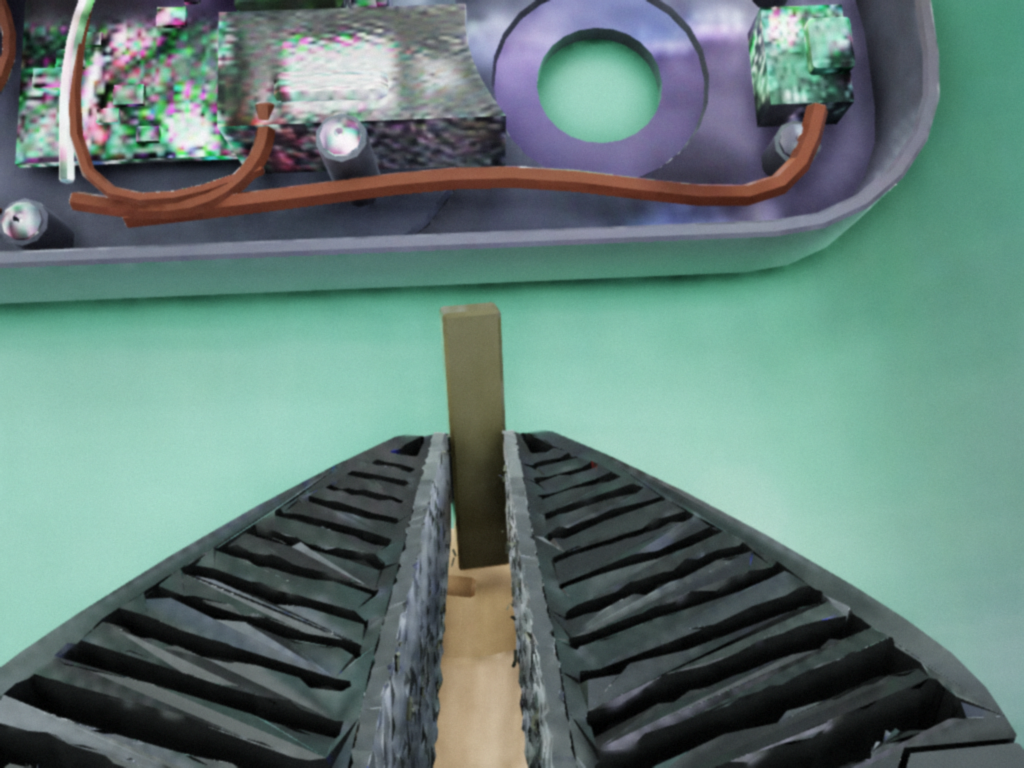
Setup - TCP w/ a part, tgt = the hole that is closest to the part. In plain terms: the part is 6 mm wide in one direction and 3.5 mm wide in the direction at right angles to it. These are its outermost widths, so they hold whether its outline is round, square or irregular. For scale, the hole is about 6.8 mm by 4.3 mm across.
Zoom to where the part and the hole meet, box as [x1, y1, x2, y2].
[240, 250, 610, 620]
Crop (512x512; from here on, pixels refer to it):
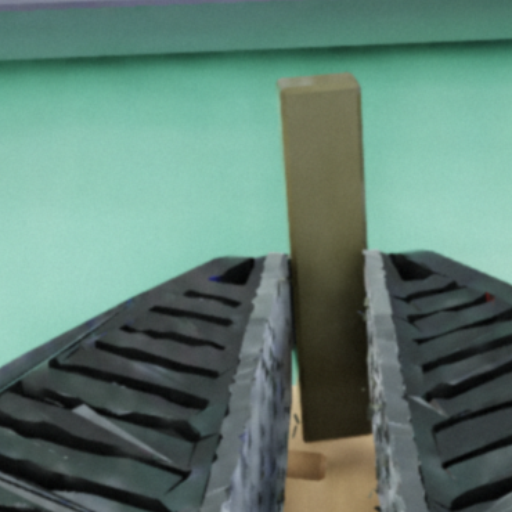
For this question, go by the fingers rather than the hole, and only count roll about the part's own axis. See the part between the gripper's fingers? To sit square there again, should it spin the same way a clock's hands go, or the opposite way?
It should spin the same way as a clock's hands, by 10°.
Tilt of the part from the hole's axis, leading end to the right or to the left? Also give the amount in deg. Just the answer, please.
right, 9°
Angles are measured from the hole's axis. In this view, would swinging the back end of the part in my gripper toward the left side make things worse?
Yes
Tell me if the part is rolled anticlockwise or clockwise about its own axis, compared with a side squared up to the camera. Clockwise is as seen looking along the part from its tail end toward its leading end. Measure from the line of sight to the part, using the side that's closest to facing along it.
anticlockwise
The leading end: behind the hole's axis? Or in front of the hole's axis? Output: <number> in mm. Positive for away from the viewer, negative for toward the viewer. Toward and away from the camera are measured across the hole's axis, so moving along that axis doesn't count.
0.8
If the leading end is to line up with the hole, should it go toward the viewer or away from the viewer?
toward
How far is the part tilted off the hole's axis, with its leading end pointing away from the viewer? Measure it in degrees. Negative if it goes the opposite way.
2
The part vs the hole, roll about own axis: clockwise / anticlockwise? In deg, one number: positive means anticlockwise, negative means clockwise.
12
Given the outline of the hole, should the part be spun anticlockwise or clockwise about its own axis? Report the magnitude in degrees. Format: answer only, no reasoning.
clockwise, 12°
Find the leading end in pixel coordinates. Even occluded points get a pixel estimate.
[337, 430]
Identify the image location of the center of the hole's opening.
[284, 463]
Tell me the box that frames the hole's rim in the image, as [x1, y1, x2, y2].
[240, 445, 326, 481]
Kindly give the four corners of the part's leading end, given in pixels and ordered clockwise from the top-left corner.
[298, 424], [368, 415], [376, 437], [303, 447]
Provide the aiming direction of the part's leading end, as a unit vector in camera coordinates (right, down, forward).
[0.04, 0.94, 0.35]
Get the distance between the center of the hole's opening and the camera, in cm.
10.4 cm
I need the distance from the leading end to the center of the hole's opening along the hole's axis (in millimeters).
3.1 mm
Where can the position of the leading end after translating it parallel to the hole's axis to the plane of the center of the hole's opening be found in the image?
[333, 463]
